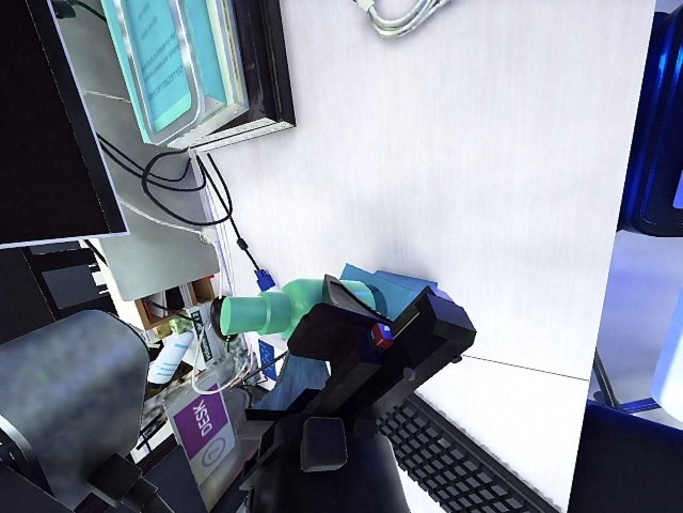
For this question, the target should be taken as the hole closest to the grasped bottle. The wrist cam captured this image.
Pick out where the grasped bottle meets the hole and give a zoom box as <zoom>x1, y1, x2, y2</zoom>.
<zoom>120, 120, 420, 420</zoom>
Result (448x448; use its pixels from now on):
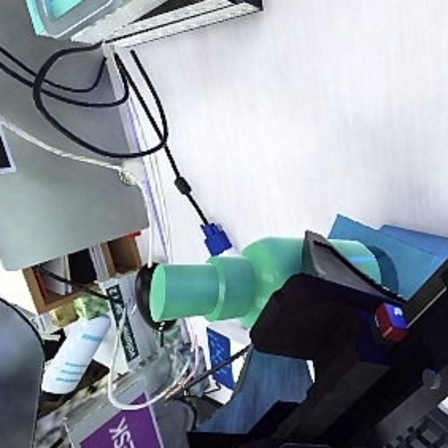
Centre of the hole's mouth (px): (363, 284)
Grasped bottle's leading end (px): (352, 277)
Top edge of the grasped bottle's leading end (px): (354, 241)
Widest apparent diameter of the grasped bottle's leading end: 74 px
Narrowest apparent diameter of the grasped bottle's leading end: 53 px
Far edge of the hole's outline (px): (333, 278)
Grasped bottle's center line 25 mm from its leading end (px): (323, 279)
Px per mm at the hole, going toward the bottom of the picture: 1.6
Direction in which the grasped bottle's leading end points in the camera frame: [0.72, 0.12, 0.68]
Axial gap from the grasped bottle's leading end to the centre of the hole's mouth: 12.1 mm
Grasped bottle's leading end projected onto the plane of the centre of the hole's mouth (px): (363, 280)

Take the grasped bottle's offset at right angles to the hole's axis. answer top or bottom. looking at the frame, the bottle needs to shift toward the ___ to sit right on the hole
bottom

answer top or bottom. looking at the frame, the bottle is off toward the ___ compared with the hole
top

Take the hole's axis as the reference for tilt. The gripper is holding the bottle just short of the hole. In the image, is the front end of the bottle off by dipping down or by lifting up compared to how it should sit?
up

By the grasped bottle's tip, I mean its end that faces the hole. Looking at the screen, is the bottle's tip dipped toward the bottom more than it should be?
No

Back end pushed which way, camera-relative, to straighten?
Toward the camera.

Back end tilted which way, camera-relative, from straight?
Away from the camera.
